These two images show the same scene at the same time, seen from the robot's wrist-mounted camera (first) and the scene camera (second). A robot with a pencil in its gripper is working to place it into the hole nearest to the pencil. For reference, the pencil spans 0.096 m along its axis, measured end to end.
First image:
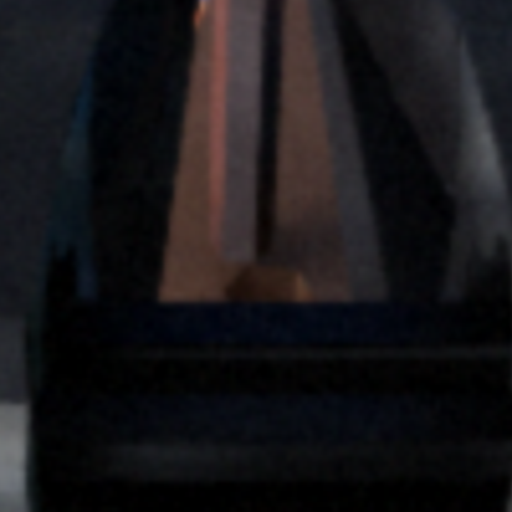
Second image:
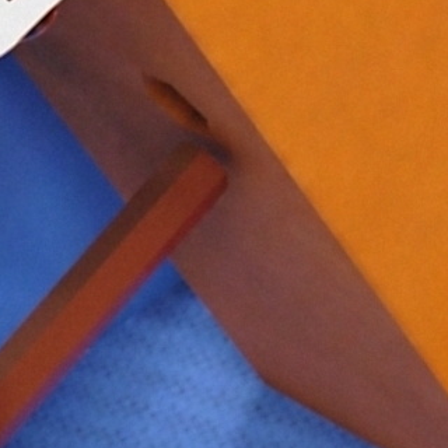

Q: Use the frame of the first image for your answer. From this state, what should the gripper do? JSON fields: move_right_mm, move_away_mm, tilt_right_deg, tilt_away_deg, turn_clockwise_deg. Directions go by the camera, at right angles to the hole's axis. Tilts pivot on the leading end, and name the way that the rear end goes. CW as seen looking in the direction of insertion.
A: {"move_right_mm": 3.3, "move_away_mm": -5.3, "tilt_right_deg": 1, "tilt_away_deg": 1, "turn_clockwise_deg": 0}
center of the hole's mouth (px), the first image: x=268, y=295
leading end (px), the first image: x=240, y=245
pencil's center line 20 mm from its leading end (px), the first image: x=247, y=101
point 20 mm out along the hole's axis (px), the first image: x=278, y=150
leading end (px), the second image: x=207, y=161
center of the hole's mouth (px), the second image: x=176, y=105
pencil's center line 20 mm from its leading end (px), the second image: x=84, y=301
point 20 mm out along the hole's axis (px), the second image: x=53, y=246
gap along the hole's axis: 2.3 mm
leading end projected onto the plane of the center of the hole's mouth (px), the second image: x=220, y=145
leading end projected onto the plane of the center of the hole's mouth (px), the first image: x=240, y=261
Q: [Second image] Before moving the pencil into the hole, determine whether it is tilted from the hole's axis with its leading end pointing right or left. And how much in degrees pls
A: 0°
